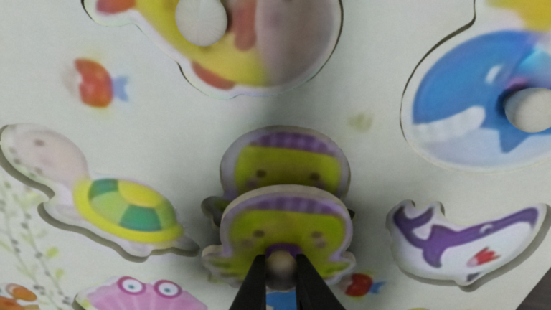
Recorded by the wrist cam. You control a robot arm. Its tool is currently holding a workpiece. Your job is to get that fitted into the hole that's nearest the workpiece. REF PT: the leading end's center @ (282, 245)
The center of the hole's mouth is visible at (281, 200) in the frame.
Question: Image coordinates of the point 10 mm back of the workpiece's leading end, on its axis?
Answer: (283, 269)

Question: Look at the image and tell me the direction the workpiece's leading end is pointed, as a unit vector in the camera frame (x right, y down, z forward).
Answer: [-0.03, -0.57, 0.82]

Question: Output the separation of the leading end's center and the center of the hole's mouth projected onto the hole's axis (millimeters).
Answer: 9.4 mm

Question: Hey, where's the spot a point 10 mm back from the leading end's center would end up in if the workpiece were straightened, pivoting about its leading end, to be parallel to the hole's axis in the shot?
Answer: (282, 267)

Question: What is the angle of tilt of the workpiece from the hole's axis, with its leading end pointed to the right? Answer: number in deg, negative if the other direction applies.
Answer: -1.3

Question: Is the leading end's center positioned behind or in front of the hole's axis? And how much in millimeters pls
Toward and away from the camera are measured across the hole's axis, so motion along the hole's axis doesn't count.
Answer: Behind, 14.0 mm

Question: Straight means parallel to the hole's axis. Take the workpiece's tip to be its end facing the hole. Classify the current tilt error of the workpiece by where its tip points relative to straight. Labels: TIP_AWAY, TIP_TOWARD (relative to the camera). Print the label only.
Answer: TIP_TOWARD
